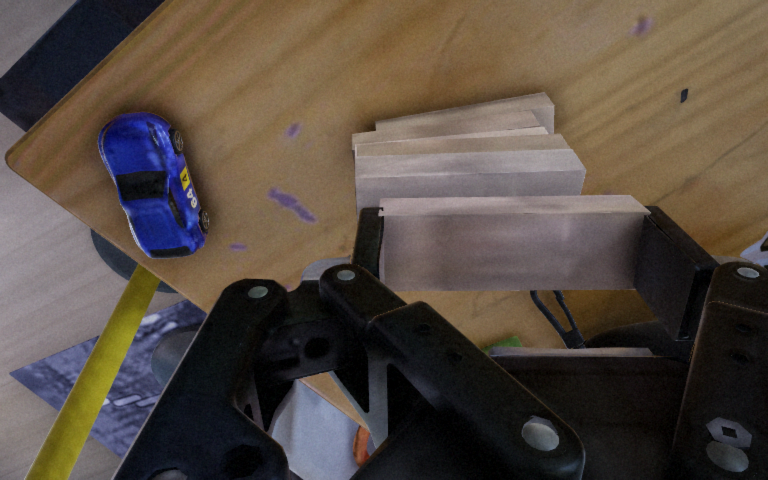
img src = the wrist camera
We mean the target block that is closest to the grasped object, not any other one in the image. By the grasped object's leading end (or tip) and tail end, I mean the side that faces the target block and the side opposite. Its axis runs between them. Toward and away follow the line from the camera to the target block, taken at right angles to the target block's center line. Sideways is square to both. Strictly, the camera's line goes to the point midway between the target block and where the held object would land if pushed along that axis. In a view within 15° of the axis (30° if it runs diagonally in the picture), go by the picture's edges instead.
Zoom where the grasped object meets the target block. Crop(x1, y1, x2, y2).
crop(330, 40, 760, 470)
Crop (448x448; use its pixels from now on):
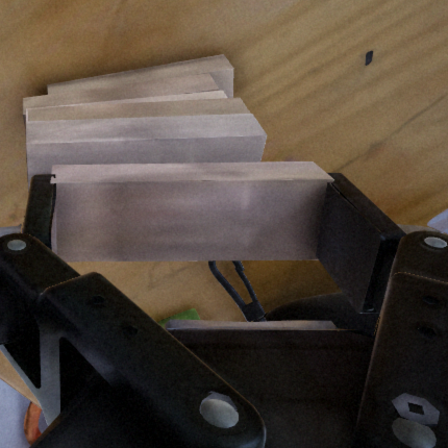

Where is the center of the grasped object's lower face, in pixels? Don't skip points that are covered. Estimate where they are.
(178, 201)

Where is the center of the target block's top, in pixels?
(144, 172)

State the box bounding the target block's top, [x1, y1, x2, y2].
[24, 134, 268, 208]

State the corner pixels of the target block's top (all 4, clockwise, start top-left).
(24, 142), (268, 134), (252, 199), (28, 208)

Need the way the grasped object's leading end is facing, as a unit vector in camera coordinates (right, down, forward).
[0.02, -0.40, 0.92]

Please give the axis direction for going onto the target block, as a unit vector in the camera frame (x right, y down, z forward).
[-0.05, -0.60, 0.80]

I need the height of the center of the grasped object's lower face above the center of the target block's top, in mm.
17

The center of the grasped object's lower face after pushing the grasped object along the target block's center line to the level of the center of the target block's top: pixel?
(167, 170)

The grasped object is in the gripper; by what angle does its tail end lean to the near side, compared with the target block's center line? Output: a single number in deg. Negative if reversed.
14

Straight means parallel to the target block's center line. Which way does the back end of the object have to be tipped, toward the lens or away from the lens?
Away from the lens

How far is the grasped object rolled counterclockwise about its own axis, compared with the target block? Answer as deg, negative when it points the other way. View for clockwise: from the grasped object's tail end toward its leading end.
0

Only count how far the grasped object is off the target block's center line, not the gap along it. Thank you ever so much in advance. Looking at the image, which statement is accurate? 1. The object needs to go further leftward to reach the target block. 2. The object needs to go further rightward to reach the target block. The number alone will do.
1

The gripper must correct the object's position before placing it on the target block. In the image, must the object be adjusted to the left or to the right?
To the left
